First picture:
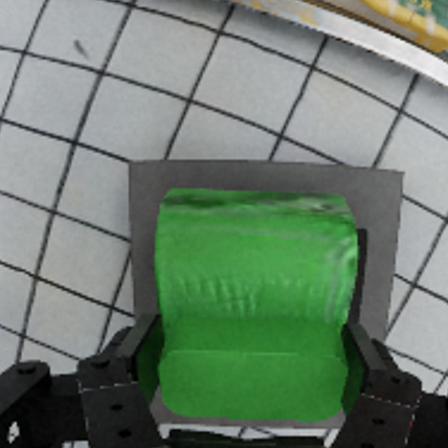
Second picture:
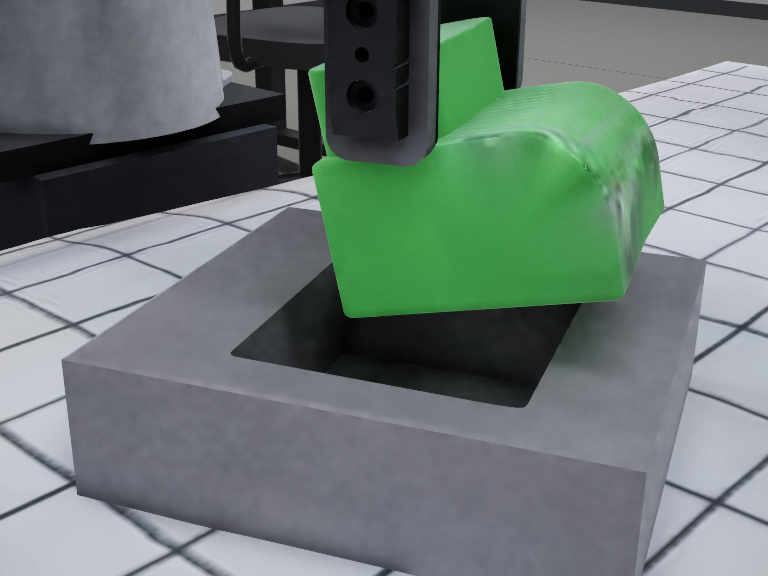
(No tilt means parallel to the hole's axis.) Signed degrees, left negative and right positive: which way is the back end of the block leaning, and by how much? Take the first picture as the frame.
-2°
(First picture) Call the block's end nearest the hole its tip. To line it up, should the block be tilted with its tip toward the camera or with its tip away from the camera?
Tilt it 13° with its tip away from the camera.
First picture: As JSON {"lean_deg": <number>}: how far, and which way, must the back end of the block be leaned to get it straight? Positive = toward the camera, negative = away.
{"lean_deg": 13}
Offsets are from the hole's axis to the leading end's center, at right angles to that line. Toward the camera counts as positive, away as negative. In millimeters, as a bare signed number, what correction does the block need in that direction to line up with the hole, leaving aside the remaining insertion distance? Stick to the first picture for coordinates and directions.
-20.0
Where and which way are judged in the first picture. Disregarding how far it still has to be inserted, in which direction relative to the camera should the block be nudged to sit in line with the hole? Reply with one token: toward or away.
away
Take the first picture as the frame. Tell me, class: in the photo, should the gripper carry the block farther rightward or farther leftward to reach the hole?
It should carry it farther rightward.
